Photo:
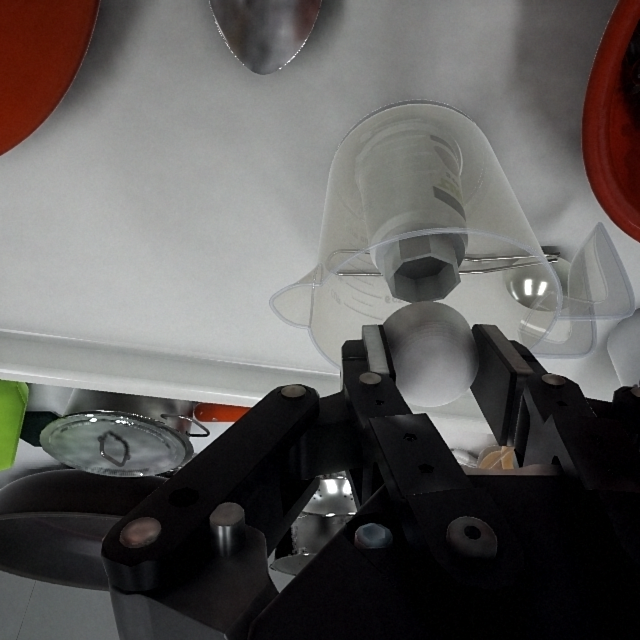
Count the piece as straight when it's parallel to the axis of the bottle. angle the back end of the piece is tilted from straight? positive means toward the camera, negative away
+29°
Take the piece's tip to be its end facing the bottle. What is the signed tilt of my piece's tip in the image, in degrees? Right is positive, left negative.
-7°
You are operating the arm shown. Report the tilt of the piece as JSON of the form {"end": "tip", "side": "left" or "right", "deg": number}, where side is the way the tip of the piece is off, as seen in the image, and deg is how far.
{"end": "tip", "side": "left", "deg": 7}
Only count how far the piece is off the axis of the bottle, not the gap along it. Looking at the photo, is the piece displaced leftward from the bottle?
Yes
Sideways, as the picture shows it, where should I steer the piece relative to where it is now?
Further right
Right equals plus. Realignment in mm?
2.8 mm
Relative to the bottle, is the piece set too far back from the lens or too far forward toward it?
Too far back from the lens, 4.5 mm.
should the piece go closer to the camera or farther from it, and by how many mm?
closer to the camera, 4.5 mm
